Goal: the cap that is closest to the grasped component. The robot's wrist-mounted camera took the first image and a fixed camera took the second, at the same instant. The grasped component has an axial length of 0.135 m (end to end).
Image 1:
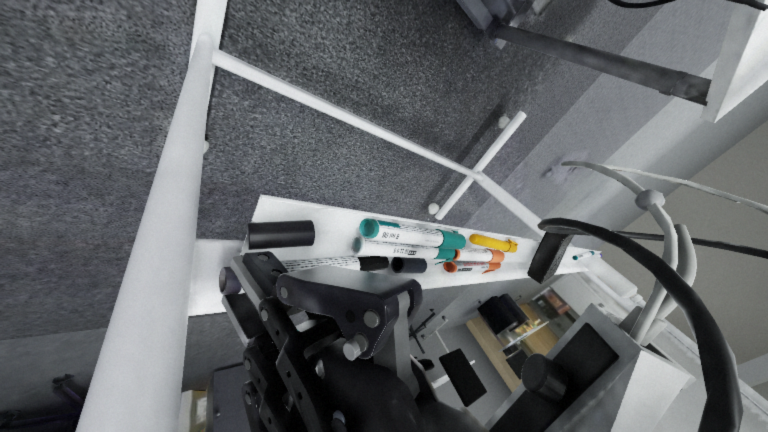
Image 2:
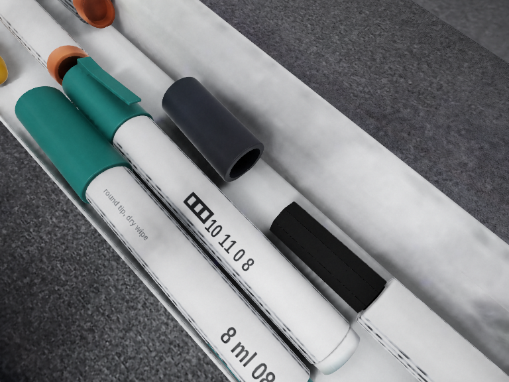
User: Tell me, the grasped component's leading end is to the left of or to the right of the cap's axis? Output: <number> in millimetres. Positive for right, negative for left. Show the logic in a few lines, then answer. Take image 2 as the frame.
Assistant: Leading end at (283, 216), cap at (244, 162)
Gap along the axis ≈ 25.5 mm
Pushed straight in, it lands at (236, 165)
Its miss has a component of 7.8 px left
Scale that way ≈ 2.69 px/mm
Offset = 7.8 / 2.69 = 2.9 mm
So: -2.9
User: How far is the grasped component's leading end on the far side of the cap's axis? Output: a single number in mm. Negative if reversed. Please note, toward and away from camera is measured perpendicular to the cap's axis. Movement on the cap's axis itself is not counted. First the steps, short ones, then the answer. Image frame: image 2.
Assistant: Image 2: leading end at (283, 216), cap at (244, 162)
Image 1: leading end at (383, 262), cap at (397, 263)
Let g be the gap along the axis, d the offset away from image 2's camera, and s the offset to the right in image 2
s ≈ -2.9 mm
In image 2 it looks 22.7 mm out along the axis: 0.94 g + 0.33 d = 22.7
In image 1 it looks -0.8 mm across the axis (down is positive): -0.45 d + 0.89 s = -0.8
Solving: g = 25.5 mm, d = -4.0 mm
So: -4.0
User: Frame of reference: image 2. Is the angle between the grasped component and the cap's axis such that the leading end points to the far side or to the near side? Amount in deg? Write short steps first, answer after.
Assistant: If it were straight, the grasped component would be seen about 82° from end-on
It's seen about 76° from end-on
Its back end leans 82 - 76 = 6° to the near side, so its leading end points to the far side
So: Far side, 6 deg
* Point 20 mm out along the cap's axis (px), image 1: (384, 263)
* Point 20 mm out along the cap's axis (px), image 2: (280, 200)
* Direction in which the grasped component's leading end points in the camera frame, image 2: [-0.69, -0.63, 0.35]
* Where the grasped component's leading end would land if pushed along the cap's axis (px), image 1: (401, 263)
